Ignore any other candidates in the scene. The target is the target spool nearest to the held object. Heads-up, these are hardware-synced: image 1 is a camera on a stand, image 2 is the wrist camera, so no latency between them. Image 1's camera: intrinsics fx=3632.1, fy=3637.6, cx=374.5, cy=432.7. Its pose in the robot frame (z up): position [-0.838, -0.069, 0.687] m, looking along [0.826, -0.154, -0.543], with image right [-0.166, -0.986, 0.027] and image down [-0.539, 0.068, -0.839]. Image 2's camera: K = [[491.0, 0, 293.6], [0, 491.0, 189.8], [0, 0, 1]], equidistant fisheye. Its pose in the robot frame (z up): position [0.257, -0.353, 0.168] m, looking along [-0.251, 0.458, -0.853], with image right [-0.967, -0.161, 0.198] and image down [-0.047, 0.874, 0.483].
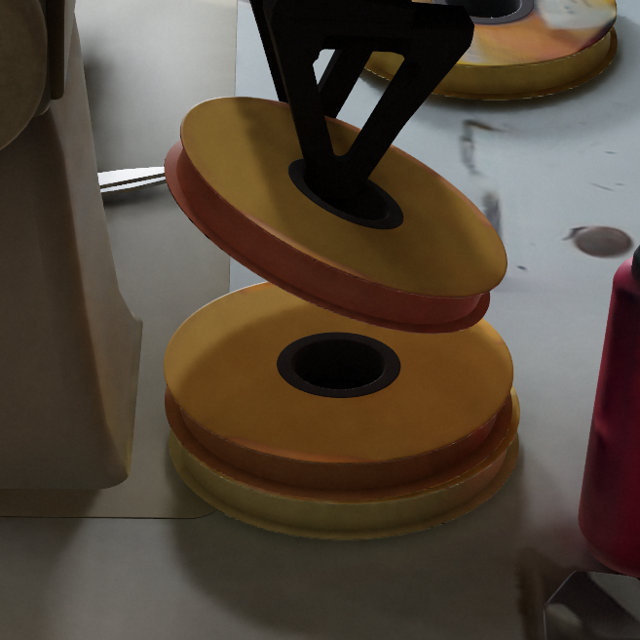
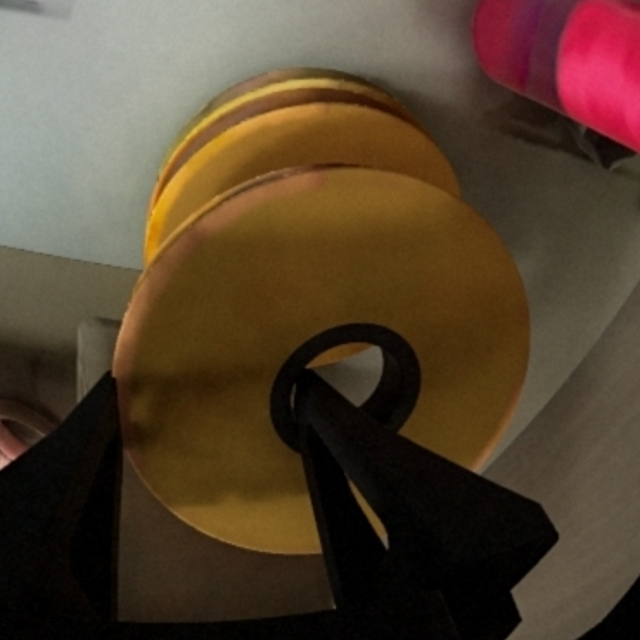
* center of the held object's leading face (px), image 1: (328, 231)
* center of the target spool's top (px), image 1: (338, 364)
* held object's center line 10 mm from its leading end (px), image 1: (340, 206)
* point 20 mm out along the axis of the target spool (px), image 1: (339, 313)
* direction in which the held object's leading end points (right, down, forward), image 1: [-0.42, 0.80, 0.42]
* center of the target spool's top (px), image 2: (314, 261)
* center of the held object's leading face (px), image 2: (332, 372)
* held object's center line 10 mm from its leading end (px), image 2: (343, 387)
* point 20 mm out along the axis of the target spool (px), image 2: (328, 297)
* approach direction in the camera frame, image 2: [-0.20, -0.48, 0.85]
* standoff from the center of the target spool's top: 49.2 mm
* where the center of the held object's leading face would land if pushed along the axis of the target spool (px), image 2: (297, 269)
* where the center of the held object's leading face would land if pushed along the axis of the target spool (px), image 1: (325, 356)

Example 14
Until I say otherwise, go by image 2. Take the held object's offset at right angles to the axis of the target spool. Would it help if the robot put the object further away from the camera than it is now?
No

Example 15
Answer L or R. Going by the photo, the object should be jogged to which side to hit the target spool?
R

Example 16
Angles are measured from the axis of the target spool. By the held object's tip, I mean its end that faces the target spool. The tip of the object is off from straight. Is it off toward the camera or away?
away

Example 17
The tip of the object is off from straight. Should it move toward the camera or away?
toward

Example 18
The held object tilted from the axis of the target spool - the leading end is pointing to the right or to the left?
left

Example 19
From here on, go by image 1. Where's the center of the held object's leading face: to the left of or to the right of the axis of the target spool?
left

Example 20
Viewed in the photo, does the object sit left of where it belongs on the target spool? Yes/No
Yes
